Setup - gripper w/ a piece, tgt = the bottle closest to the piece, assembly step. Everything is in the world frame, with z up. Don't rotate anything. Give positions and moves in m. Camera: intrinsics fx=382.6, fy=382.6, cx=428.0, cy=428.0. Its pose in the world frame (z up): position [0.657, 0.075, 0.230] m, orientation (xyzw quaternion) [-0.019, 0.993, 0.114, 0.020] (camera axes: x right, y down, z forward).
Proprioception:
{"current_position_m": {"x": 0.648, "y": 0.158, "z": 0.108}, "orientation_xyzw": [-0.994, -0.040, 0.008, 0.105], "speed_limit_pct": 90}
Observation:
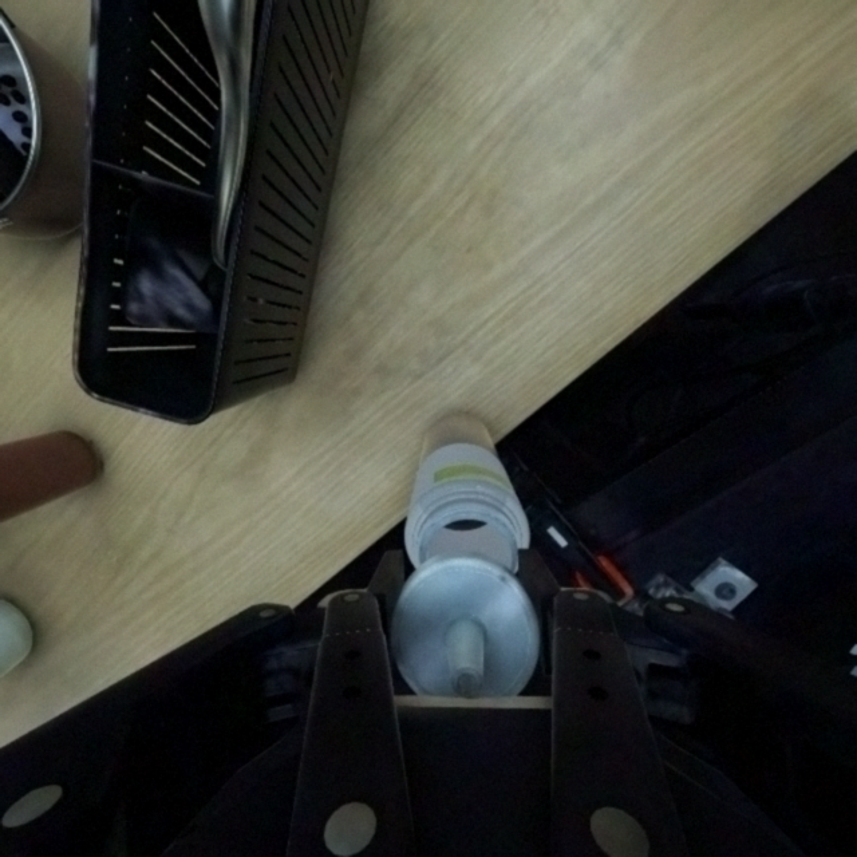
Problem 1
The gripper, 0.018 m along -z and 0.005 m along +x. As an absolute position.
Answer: {"x": 0.653, "y": 0.158, "z": 0.090}

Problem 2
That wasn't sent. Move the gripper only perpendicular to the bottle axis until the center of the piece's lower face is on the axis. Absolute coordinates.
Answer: {"x": 0.645, "y": 0.153, "z": 0.108}
